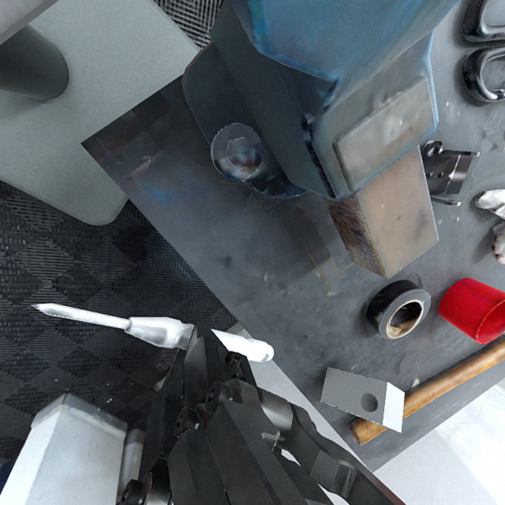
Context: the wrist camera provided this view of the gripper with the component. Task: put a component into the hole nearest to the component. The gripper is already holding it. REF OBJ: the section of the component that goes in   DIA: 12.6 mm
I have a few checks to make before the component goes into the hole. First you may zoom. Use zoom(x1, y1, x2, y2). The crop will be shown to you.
zoom(180, 250, 420, 490)
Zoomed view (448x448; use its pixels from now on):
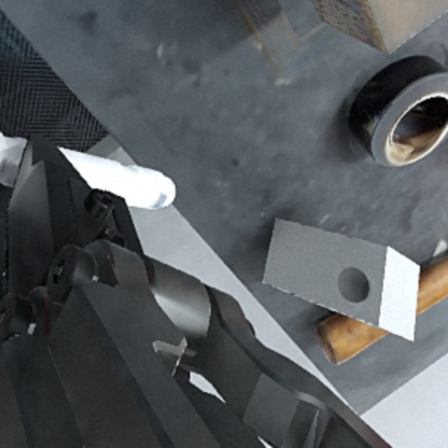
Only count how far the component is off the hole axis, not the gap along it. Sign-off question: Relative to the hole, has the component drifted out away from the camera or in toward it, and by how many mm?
Out away from the camera, 5.1 mm
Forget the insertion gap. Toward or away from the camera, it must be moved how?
Toward the camera
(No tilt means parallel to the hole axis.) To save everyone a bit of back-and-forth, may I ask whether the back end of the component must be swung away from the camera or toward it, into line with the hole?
Away
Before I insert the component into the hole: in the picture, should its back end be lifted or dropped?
Lifted
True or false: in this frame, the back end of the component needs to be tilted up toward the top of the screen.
True
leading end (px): [166, 192]
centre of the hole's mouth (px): [353, 284]
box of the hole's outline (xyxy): [337, 267, 369, 302]
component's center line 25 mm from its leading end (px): [119, 182]
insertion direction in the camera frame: [0.69, 0.52, 0.50]
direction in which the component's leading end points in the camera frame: [0.62, 0.38, 0.68]
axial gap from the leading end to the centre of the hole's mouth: 129.9 mm
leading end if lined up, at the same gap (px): [175, 196]
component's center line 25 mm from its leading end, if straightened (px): [115, 166]
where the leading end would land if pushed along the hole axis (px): [343, 279]
